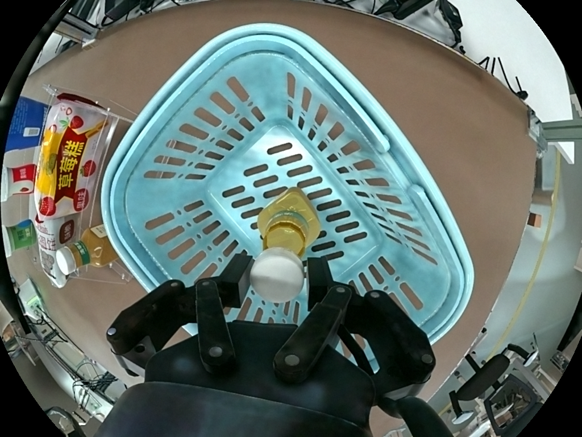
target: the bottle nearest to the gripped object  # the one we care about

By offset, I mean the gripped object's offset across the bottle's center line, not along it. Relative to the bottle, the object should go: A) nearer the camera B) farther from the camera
A
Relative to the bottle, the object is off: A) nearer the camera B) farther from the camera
B
